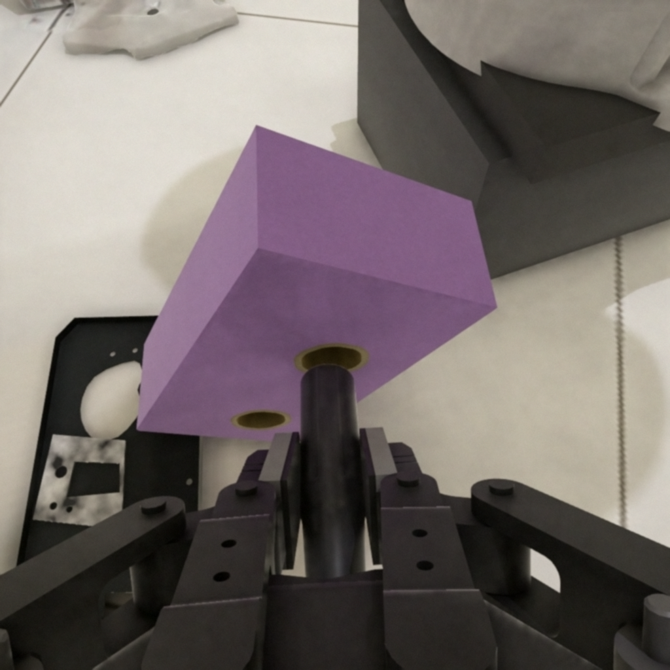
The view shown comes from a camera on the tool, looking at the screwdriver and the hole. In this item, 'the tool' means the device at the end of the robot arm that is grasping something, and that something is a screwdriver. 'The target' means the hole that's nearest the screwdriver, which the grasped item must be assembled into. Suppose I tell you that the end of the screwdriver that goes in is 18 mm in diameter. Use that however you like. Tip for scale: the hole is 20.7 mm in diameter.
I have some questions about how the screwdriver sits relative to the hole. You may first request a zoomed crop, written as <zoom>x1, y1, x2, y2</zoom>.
<zoom>140, 240, 470, 570</zoom>
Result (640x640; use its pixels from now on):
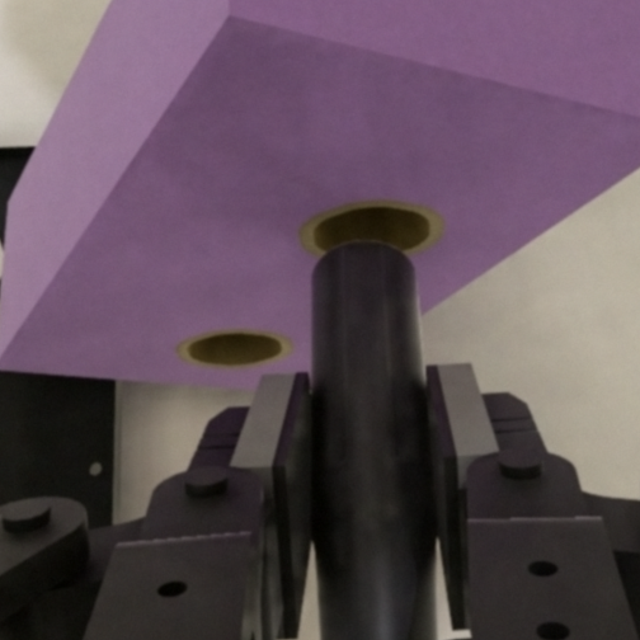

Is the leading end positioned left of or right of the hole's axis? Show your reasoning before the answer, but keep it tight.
Leading end at x=363, y=264, hole at x=371, y=233
Gap along the axis ≈ 5.6 mm
Pushed straight in, it lands at x=361, y=234
Its miss has a component of 10.9 px left
Scale that way ≈ 5.8 px/mm
Offset = 10.9 / 5.8 = 1.9 mm
=> Left

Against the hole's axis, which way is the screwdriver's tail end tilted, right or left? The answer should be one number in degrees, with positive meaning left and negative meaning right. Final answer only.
1

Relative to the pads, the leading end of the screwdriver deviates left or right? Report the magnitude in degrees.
0°

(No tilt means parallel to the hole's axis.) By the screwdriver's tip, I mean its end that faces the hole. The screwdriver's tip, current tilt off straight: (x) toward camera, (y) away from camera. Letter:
y

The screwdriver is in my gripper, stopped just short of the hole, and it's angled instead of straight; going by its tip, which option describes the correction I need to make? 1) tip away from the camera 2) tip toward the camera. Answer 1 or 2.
2
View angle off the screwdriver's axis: 51°
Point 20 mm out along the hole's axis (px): x=380, y=344
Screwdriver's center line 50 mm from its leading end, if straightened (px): x=386, y=573
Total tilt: 16°
